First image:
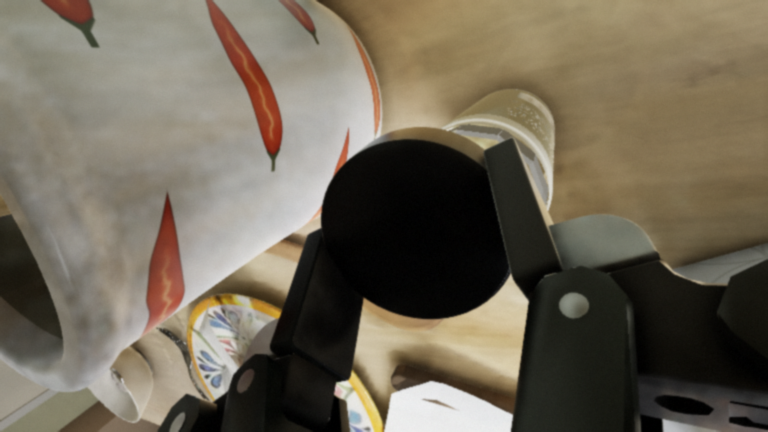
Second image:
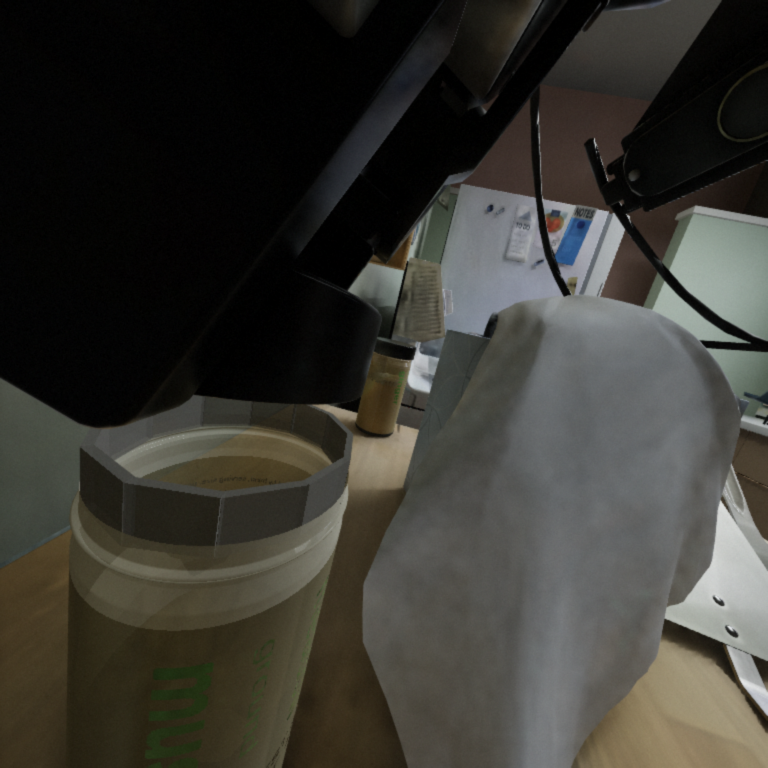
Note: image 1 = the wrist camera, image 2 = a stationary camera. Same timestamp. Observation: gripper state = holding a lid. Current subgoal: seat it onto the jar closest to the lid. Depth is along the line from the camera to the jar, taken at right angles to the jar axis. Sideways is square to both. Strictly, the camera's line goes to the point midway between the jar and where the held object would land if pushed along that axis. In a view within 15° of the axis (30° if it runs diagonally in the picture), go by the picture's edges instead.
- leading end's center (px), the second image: (207, 353)
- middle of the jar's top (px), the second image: (243, 425)
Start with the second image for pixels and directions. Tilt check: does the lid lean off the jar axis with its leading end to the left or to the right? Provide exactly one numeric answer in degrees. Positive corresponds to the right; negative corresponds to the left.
-5
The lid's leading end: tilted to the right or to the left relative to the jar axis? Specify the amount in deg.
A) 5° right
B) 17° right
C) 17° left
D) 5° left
D
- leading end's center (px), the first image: (421, 217)
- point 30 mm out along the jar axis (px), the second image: (264, 266)
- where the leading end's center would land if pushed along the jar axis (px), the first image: (437, 199)
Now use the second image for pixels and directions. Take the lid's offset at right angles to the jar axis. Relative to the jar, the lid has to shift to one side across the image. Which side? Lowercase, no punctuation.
right
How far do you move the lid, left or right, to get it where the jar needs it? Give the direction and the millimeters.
6.7 mm right
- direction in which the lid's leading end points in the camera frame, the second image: [-0.27, 0.96, 0.11]
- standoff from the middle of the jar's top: 14.8 mm
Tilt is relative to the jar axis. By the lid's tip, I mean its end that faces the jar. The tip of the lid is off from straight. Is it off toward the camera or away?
toward
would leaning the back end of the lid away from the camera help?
no
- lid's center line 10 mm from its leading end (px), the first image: (413, 234)
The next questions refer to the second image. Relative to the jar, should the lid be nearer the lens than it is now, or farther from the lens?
Farther
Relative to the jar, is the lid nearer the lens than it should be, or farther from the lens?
Nearer
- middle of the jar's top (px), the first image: (465, 203)
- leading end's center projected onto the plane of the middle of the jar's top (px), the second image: (199, 438)
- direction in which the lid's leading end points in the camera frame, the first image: [0.31, -0.41, 0.86]
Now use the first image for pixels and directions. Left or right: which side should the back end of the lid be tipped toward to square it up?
Left
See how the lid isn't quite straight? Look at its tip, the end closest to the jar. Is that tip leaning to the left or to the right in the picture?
Left
